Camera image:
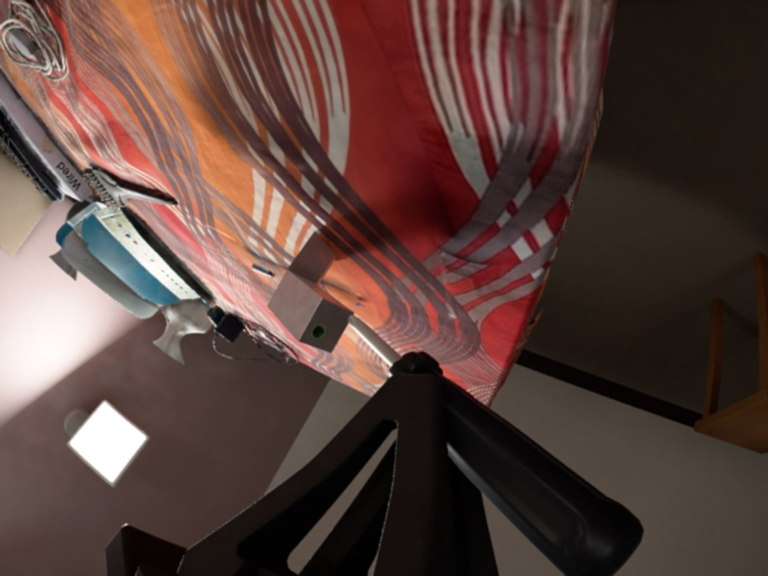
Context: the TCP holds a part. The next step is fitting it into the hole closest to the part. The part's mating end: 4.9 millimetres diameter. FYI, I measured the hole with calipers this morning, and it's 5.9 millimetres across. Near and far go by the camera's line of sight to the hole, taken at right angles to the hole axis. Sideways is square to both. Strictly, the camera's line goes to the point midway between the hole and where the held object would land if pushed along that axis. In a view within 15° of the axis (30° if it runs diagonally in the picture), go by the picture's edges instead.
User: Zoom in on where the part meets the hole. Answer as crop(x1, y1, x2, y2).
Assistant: crop(300, 270, 410, 380)
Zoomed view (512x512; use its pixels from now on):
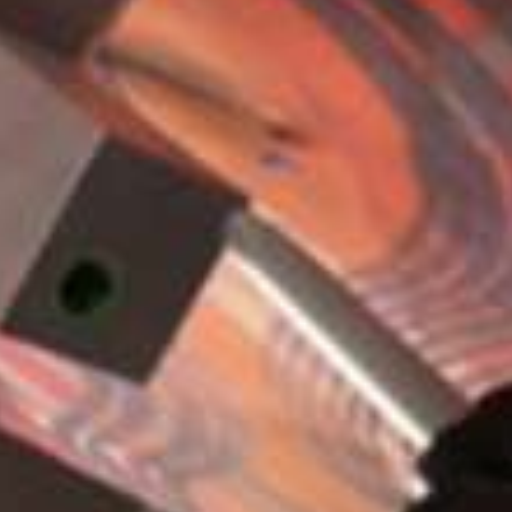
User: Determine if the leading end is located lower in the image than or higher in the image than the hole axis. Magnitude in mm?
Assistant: 13 mm higher
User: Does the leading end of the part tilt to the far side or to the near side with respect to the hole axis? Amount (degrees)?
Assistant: 7° to the far side
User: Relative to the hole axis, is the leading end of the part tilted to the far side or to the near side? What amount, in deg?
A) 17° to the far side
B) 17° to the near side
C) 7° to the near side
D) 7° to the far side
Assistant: D
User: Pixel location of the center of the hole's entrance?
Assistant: (87, 287)
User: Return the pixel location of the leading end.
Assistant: (232, 218)
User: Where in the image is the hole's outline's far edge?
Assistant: (106, 303)
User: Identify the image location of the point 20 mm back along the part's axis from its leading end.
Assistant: (335, 318)
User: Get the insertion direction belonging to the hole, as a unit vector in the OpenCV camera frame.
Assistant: [-0.58, -0.34, 0.74]
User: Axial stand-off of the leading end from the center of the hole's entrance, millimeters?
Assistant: 12 mm
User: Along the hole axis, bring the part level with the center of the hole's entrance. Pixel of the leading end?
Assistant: (162, 163)
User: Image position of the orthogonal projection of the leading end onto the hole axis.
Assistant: (152, 349)
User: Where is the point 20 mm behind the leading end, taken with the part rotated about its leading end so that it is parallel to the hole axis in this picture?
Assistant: (366, 320)
